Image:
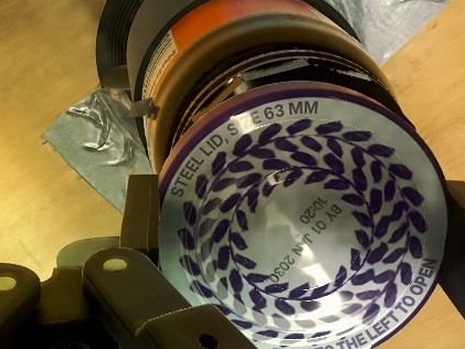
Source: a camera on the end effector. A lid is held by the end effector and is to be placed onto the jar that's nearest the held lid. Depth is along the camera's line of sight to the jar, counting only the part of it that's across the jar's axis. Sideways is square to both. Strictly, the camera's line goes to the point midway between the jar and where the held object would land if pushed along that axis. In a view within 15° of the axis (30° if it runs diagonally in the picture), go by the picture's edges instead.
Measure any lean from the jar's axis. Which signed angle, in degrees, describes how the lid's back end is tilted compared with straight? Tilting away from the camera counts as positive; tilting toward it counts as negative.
-4°

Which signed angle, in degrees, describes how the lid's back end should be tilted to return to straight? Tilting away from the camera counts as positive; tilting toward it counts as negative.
+4°

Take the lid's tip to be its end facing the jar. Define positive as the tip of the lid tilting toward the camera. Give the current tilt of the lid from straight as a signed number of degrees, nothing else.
-4

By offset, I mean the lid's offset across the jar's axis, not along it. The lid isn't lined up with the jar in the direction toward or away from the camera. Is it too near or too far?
Too far

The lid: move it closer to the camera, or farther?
Closer

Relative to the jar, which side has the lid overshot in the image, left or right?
Left

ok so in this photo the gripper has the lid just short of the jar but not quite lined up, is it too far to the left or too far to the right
too far to the left

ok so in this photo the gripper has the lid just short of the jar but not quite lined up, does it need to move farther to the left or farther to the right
farther to the right
